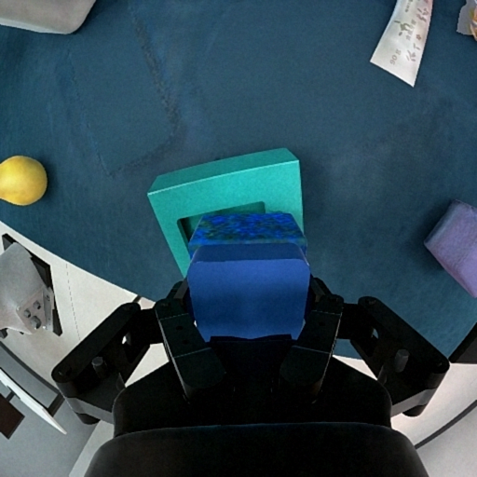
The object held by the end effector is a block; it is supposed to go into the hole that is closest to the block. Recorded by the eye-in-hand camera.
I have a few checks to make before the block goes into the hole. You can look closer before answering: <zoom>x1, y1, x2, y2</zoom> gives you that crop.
<zoom>130, 130, 380, 380</zoom>
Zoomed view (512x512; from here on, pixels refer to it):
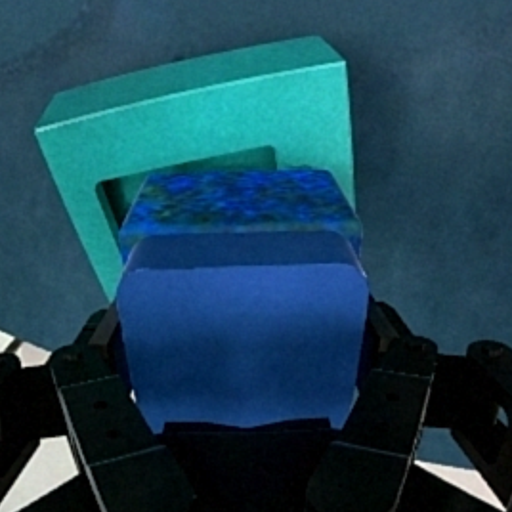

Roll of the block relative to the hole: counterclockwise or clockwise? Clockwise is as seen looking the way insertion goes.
clockwise

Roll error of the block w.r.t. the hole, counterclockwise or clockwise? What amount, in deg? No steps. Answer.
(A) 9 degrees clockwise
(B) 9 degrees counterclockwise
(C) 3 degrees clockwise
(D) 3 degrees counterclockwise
A

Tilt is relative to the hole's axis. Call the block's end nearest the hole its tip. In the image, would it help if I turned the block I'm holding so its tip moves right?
No

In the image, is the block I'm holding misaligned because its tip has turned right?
Yes

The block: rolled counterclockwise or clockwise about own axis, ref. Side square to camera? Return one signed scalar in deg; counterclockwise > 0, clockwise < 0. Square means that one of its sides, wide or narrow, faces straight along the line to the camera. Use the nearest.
-1

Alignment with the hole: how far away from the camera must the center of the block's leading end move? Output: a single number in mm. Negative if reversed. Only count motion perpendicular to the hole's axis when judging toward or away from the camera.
-2.1

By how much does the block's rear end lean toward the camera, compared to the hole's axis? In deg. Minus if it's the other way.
12

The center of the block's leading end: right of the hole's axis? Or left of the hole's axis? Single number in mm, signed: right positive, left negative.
13.1

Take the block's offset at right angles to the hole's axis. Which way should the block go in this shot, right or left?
It should go left.
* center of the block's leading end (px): [240, 256]
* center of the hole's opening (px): [202, 237]
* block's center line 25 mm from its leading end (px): [241, 293]
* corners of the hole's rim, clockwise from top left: [91, 183], [276, 143], [295, 281], [144, 310]
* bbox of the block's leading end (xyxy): [143, 169, 333, 329]
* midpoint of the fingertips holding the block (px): [242, 321]
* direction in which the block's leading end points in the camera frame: [0.02, -0.41, 0.91]
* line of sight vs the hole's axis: 37 degrees
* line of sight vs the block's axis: 28 degrees
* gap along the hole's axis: 11.3 mm
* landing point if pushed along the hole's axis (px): [237, 237]
